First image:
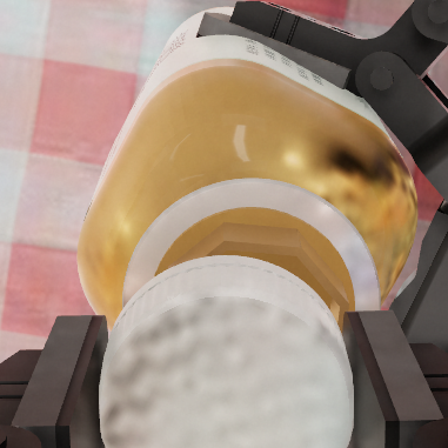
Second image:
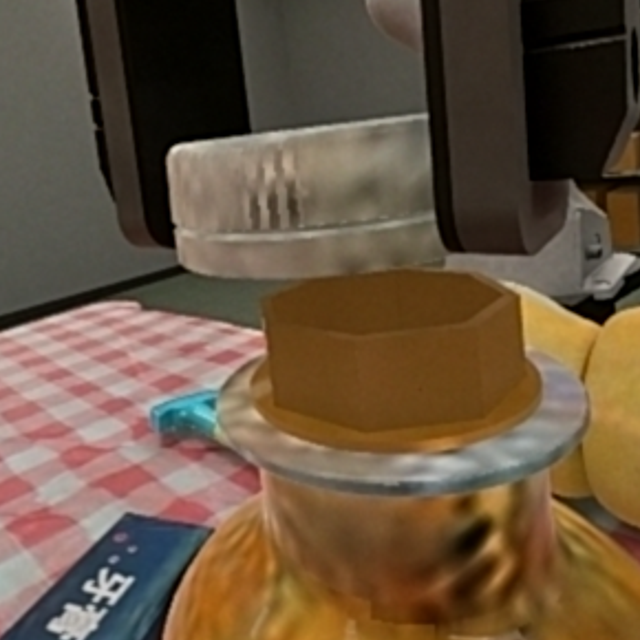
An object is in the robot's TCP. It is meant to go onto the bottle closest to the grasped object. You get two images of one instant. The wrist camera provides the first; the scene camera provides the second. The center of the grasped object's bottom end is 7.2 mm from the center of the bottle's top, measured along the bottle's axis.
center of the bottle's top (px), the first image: (253, 331)
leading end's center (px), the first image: (225, 370)
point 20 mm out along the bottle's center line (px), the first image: (257, 389)
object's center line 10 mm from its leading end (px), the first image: (226, 401)
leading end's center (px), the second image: (328, 241)
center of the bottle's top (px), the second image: (378, 295)
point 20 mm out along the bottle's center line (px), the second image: (361, 127)
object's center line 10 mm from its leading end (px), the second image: (319, 157)
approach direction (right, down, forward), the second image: [0.13, 0.99, 0.10]
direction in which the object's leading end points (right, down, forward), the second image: [0.12, 0.99, 0.11]
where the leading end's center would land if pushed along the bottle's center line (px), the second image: (335, 299)
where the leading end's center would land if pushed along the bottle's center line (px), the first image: (225, 350)

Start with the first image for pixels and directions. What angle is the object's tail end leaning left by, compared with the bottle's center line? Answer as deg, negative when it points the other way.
0
